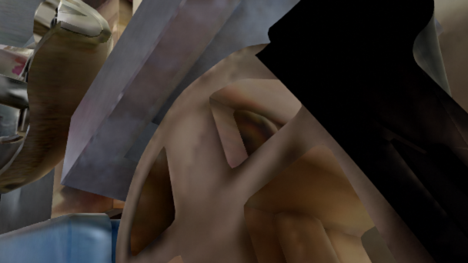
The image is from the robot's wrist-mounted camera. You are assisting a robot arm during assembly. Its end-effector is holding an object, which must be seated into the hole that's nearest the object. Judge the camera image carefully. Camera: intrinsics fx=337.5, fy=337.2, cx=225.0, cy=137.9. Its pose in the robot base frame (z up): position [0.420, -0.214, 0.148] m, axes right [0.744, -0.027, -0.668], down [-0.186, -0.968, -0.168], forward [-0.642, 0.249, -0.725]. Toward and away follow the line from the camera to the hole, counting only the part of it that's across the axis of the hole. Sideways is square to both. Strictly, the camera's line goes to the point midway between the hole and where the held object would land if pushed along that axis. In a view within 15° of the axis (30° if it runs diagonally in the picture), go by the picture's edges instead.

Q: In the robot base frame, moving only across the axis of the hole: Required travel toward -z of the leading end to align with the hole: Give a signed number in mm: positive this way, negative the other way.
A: 2.7

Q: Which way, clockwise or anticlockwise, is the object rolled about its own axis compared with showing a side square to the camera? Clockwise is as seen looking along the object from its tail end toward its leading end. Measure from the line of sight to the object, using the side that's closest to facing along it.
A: Anticlockwise

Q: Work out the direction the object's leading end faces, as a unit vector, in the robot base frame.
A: [-0.45, 0.87, -0.20]

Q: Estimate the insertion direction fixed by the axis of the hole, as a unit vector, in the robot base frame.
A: [-0.52, 0.81, -0.26]

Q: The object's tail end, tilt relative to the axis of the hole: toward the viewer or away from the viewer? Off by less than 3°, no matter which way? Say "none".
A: Away

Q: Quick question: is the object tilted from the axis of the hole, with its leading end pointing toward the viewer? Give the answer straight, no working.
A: Yes

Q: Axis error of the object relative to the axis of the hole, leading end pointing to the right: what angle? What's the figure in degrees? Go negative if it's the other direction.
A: 2

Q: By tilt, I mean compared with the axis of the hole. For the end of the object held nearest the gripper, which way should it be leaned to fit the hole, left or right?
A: right

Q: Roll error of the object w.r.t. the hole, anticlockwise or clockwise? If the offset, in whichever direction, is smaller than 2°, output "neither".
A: neither

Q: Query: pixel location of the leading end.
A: (235, 122)

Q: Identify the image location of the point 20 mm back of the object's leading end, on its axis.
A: (259, 189)

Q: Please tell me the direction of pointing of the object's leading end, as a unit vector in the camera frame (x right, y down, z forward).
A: [-0.23, -0.72, 0.65]

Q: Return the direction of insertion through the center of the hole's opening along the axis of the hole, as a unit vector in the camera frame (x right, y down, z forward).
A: [-0.23, -0.64, 0.73]

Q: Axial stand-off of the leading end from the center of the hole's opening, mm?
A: 5.6 mm

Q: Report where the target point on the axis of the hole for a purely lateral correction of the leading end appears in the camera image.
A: (253, 115)

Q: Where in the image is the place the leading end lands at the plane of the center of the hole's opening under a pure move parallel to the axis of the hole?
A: (229, 108)

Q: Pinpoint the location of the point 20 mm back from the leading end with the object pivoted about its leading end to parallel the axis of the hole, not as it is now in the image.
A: (260, 182)

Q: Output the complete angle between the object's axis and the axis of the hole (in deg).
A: 6°
